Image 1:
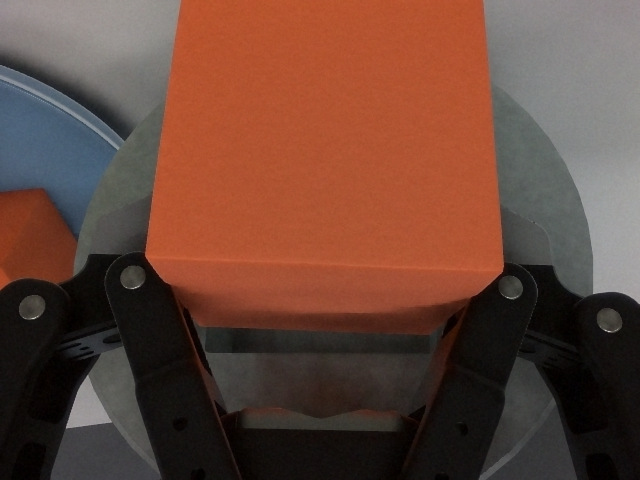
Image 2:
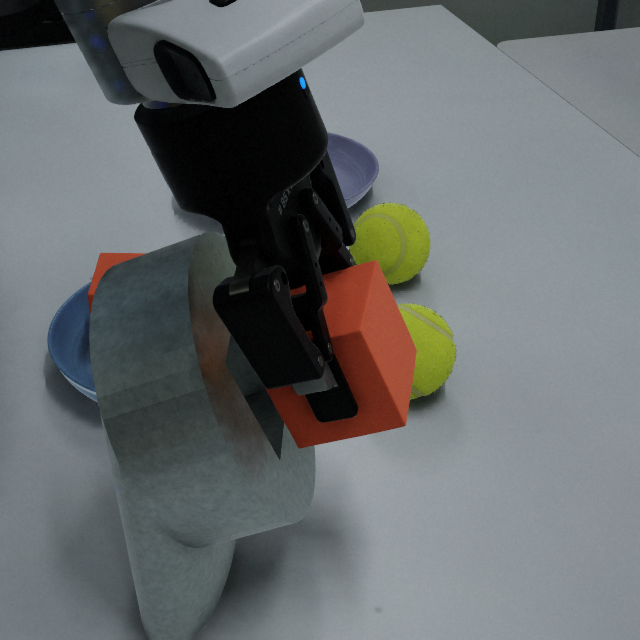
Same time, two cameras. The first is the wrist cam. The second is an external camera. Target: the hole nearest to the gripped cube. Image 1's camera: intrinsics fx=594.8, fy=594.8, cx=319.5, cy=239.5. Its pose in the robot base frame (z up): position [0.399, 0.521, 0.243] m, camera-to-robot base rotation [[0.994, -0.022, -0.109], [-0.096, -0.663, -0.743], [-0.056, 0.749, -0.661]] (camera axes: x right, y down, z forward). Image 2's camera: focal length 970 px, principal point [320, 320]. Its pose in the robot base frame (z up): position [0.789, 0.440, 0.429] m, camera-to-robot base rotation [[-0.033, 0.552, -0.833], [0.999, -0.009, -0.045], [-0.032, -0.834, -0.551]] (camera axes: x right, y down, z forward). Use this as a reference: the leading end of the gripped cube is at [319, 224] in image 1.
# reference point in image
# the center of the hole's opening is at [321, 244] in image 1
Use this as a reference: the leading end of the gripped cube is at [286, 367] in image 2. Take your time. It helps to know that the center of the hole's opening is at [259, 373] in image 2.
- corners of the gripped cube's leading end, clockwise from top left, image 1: [219, 124], [425, 134], [432, 336], [198, 327]
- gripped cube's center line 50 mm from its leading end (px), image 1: [327, 132]
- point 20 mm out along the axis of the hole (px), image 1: [313, 218]
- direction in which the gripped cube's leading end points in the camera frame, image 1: [-0.03, 0.35, 0.94]
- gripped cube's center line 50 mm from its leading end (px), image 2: [374, 346]
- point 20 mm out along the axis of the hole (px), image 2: [294, 363]
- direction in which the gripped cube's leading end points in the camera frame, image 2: [-0.91, 0.23, 0.36]
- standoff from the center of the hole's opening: 15.3 mm
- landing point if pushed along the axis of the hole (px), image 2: [259, 375]
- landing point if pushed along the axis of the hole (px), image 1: [325, 243]
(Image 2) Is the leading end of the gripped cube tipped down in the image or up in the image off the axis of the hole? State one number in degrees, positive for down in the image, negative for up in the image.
-4
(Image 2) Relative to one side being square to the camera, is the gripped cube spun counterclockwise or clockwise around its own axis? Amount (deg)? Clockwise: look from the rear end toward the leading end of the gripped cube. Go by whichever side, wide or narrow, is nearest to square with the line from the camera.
counterclockwise, 34 degrees
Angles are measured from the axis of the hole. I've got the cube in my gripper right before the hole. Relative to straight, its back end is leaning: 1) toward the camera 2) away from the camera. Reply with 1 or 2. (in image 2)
1
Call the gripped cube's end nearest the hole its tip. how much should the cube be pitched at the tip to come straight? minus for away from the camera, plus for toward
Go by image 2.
+7°
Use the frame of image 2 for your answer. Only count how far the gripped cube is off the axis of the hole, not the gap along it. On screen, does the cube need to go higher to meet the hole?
Yes
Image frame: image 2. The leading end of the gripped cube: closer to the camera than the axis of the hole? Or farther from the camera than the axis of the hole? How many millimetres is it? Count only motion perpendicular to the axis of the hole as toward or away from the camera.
closer, 0.9 mm
